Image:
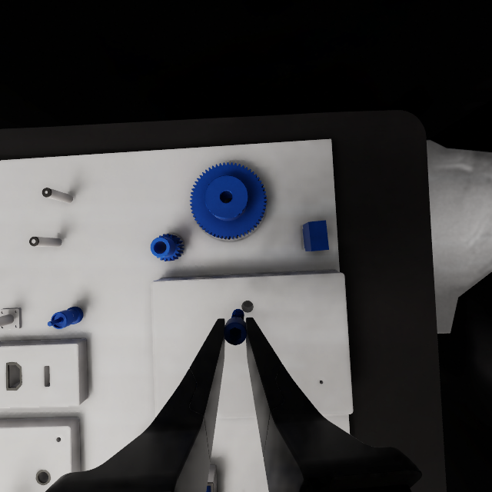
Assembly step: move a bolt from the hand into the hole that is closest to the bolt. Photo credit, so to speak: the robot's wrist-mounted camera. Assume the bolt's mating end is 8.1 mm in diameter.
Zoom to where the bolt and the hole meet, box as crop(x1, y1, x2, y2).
crop(180, 260, 280, 360)
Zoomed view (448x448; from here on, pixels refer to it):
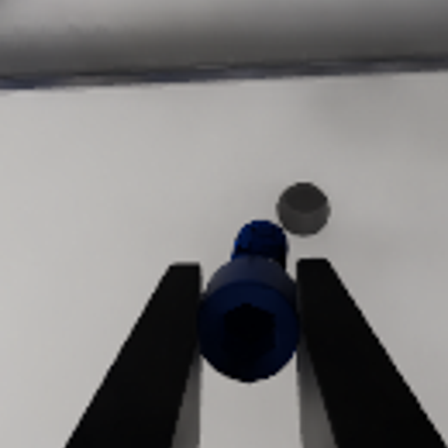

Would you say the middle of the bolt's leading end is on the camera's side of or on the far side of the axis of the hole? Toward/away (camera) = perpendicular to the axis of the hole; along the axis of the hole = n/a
far side

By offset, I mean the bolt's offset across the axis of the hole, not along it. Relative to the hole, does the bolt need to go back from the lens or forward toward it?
Forward toward the lens, 1.7 mm.

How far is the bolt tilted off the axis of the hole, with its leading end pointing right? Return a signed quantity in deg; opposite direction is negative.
-0.9

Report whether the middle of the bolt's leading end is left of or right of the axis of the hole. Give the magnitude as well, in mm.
left, 5.9 mm

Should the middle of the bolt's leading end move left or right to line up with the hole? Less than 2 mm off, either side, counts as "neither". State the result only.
right

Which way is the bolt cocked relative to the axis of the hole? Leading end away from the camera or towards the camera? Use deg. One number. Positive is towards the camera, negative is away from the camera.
3.5
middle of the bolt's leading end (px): (261,244)
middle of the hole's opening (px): (303,209)
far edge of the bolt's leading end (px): (257,271)
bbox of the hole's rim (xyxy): [277, 182, 329, 235]
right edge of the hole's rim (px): (329,213)
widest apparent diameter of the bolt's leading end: 54 px
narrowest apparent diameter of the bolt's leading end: 52 px
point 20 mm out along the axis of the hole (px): (300,246)
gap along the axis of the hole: 16.6 mm
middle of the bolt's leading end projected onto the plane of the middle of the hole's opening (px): (268,213)
